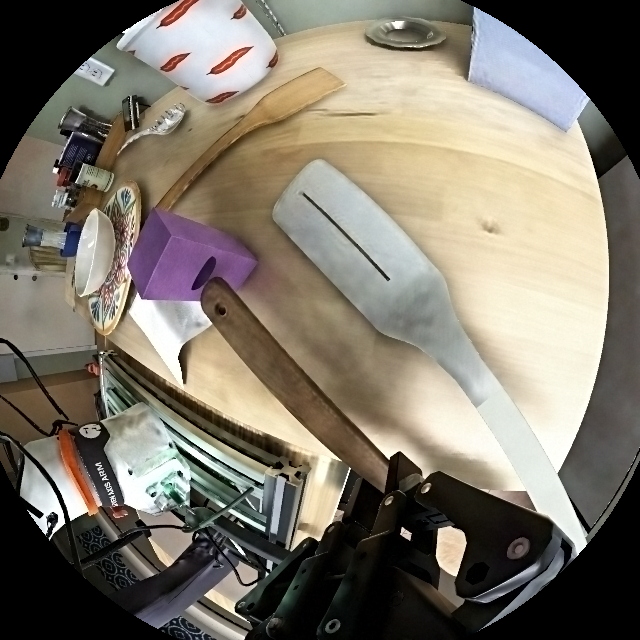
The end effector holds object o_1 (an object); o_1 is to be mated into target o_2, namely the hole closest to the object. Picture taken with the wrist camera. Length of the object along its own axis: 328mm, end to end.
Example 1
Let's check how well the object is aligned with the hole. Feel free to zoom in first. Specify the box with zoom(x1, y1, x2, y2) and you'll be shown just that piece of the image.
zoom(140, 220, 320, 400)
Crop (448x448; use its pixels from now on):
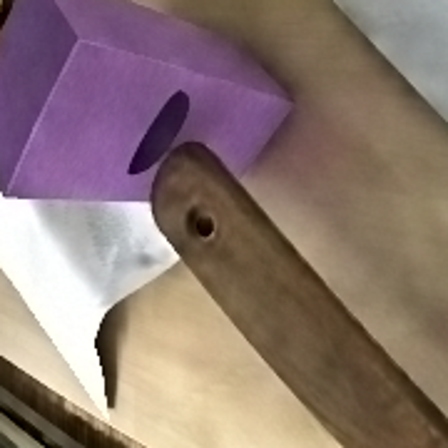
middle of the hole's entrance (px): (161, 134)
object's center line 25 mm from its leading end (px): (219, 227)
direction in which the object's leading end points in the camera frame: [-0.69, -0.68, 0.22]
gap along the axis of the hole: 8 mm
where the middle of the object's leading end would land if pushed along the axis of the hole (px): (158, 149)

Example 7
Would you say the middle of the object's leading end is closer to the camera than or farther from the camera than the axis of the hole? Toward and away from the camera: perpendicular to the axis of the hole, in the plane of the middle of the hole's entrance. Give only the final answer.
farther

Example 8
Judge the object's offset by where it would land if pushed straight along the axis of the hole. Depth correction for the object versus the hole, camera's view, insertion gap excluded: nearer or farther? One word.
nearer

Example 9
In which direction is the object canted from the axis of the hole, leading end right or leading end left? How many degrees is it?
1 degree left
